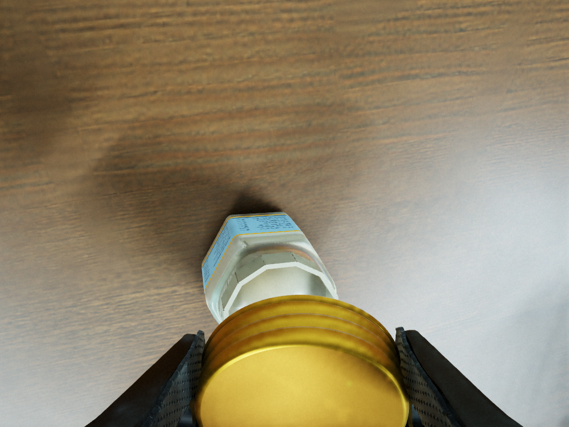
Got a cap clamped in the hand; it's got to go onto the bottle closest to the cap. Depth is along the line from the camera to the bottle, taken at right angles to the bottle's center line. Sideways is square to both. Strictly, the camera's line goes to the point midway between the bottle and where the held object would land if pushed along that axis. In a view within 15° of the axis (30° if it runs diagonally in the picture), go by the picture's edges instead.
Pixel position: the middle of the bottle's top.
[282, 317]

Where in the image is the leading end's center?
[300, 370]

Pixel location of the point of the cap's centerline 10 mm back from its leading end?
[300, 412]

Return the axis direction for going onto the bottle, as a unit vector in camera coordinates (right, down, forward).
[-0.22, -0.26, 0.94]

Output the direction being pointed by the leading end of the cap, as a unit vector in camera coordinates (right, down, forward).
[0.02, -0.49, 0.87]

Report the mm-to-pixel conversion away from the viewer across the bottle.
3.0

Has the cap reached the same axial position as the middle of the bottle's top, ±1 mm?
no

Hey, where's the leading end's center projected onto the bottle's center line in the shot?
[319, 401]

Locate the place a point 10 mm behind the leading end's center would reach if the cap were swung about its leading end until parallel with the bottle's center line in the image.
[313, 402]

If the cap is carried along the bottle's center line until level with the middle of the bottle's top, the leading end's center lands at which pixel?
[268, 292]

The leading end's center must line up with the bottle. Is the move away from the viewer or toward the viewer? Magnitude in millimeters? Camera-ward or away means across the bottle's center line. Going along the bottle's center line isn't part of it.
away, 9.4 mm

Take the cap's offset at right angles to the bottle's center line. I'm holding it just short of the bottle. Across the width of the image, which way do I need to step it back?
To the right.

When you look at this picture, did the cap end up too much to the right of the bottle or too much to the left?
left

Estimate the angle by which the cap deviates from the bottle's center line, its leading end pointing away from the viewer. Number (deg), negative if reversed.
-8.4

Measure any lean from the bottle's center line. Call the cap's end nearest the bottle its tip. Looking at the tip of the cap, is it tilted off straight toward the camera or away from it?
Toward
